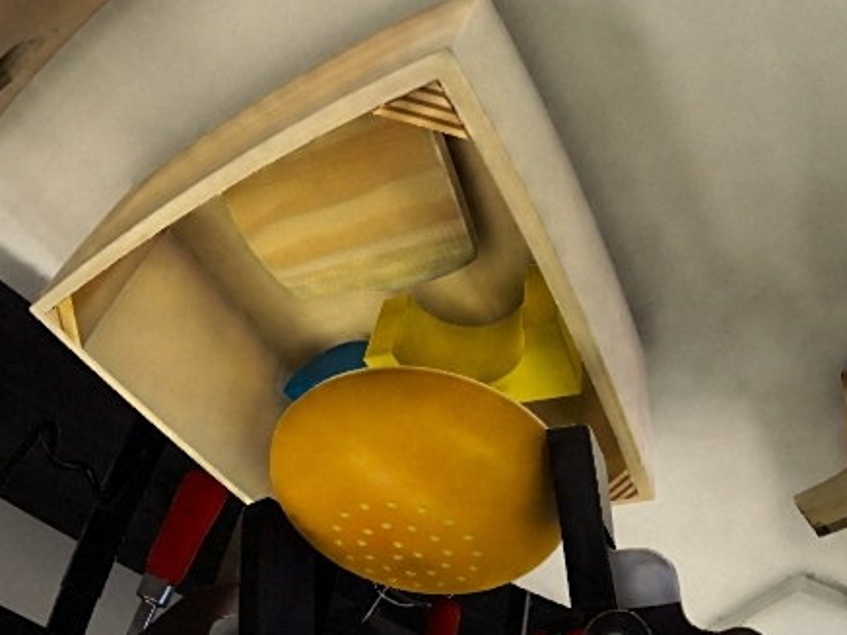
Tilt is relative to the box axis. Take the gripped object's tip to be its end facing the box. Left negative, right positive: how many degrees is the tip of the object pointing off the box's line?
2°

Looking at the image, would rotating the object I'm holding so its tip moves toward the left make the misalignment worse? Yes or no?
No

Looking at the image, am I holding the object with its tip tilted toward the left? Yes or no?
No

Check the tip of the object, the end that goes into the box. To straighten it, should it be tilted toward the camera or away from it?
Toward the camera

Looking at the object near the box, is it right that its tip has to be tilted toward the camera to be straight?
Yes

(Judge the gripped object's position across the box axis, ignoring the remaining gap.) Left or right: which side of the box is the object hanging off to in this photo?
right

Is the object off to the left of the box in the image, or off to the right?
It's off to the right.

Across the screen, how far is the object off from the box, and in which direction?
24.6 mm to the right
